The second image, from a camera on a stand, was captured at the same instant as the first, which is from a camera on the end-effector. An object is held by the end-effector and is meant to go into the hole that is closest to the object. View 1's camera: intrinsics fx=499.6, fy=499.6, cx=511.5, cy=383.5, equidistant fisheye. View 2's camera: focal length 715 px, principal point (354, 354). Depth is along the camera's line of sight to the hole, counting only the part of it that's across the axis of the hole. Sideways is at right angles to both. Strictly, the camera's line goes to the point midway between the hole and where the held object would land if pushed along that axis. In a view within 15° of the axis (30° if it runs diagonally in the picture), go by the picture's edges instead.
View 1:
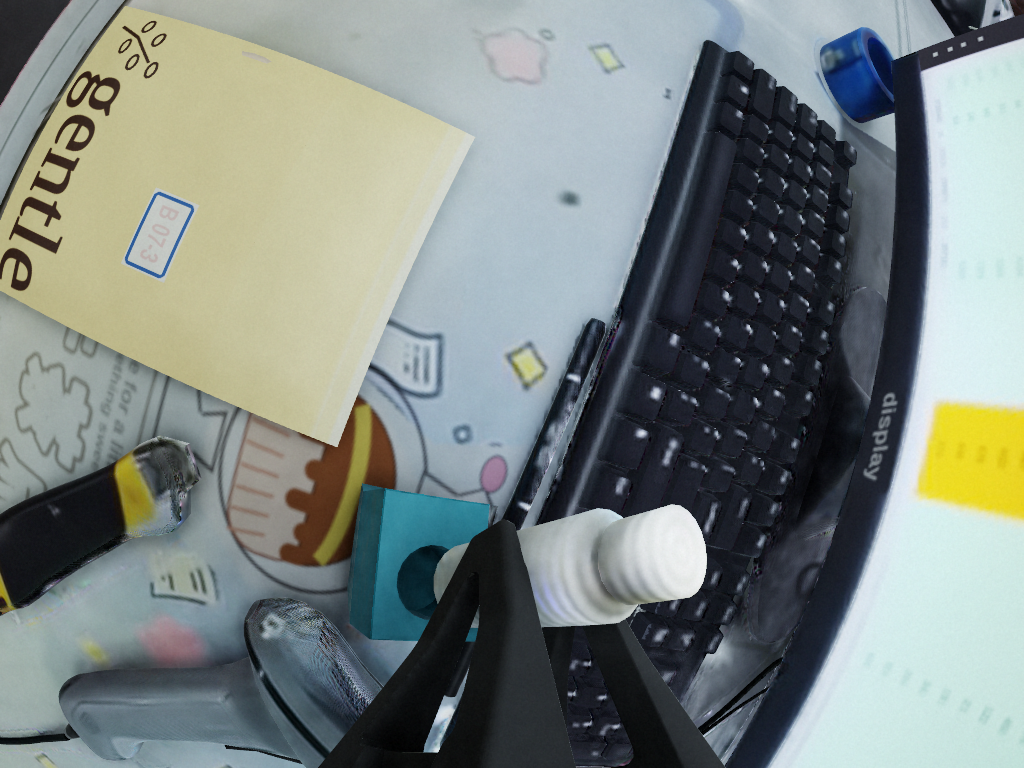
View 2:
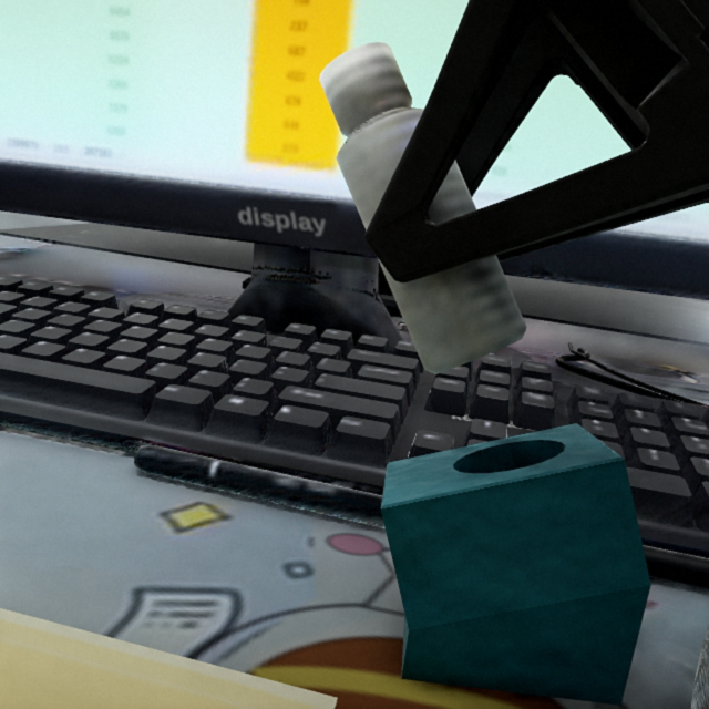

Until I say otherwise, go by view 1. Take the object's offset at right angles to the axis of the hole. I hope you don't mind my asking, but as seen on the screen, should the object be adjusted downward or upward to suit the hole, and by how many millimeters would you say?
Downward, 2.0 mm
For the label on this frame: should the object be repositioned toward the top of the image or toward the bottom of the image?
Bottom
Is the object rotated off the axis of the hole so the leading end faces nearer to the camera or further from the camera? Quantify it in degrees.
2° nearer
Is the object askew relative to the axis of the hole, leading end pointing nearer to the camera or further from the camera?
Nearer
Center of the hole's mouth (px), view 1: (433, 582)
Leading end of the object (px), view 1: (468, 585)
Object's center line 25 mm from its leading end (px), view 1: (516, 580)
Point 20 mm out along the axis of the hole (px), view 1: (458, 589)
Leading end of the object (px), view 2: (478, 356)
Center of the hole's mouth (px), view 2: (508, 455)
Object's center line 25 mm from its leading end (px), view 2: (438, 263)
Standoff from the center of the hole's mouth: 0.0257 m
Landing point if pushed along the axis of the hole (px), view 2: (500, 456)
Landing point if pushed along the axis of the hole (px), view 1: (435, 577)
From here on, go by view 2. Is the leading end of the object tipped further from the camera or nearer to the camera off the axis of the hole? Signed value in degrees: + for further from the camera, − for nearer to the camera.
-3
